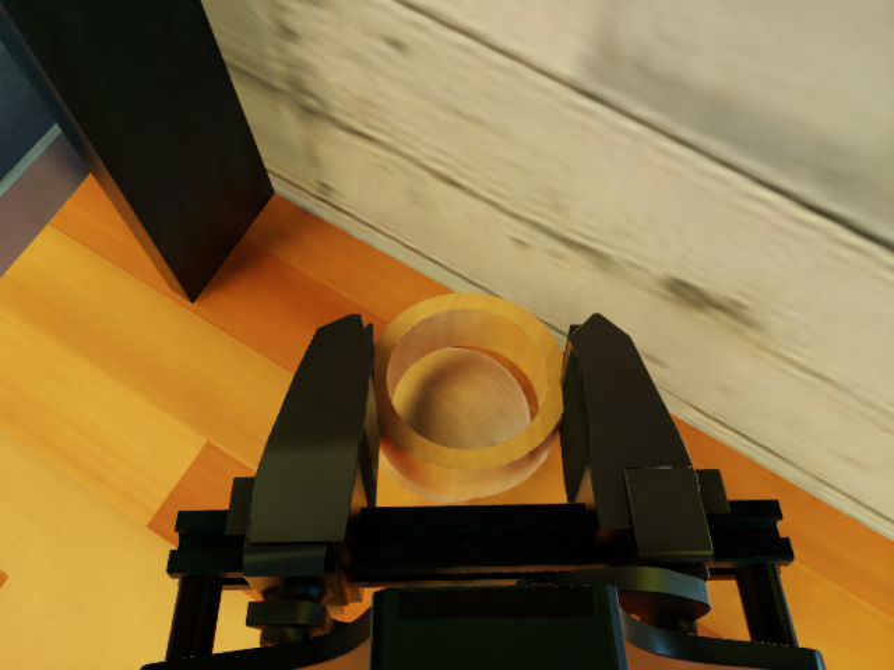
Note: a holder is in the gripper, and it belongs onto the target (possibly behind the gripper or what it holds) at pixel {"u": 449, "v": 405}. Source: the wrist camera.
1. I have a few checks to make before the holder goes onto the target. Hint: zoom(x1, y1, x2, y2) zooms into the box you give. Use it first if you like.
zoom(350, 240, 620, 510)
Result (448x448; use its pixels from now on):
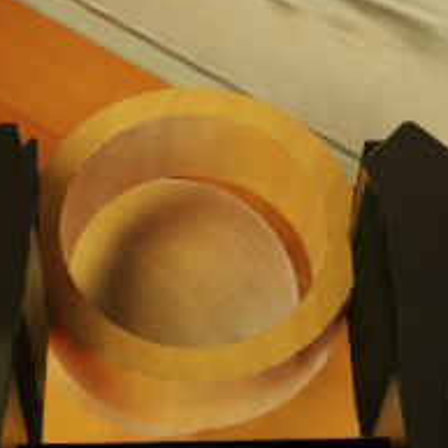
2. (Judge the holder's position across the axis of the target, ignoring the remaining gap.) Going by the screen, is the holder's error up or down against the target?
The error is down on the screen.
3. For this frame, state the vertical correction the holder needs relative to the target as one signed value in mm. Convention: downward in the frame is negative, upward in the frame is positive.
+4.6 mm
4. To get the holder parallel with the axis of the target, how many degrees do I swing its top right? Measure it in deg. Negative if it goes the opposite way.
1
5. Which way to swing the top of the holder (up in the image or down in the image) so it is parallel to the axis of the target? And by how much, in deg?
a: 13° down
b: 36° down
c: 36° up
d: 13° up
a
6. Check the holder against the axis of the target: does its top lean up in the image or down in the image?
up
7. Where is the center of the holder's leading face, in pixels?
(190, 280)
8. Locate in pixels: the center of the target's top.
(164, 274)
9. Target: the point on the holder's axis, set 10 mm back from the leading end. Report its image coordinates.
(192, 245)
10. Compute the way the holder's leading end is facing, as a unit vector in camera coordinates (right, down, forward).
[0.00, 0.53, 0.85]
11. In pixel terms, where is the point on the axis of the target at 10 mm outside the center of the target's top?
(166, 257)
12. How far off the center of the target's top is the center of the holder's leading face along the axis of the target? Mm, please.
Unclear from nearly end-on: about 9 to 29 mm. A look from the side would help.
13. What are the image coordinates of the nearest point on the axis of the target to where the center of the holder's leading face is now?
(167, 246)
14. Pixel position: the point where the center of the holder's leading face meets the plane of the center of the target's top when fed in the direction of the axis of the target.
(186, 306)
